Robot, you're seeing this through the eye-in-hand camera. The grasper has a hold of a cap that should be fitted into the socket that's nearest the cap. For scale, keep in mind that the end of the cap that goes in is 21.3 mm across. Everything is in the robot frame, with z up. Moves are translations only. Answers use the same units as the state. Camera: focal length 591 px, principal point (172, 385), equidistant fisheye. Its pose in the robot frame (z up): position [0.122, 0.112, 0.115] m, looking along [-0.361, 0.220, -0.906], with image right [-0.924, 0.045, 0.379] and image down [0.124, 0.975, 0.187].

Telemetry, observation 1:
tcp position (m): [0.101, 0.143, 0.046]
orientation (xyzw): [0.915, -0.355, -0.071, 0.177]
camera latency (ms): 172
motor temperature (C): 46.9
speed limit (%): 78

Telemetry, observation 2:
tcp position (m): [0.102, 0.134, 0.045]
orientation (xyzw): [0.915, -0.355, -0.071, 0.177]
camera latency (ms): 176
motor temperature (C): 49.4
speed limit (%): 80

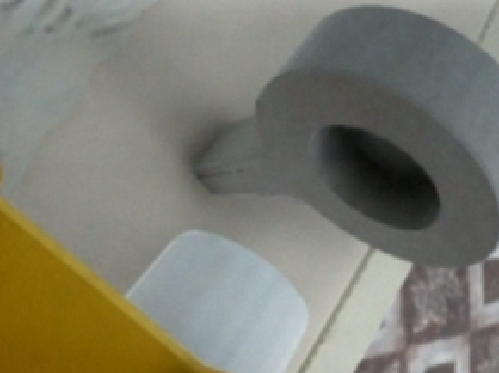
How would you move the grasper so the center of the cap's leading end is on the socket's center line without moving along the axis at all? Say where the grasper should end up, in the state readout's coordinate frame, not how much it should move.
[0.096, 0.139, 0.045]

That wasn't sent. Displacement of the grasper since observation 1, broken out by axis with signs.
[0.001, -0.009, -0.001]

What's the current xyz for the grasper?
[0.102, 0.134, 0.045]
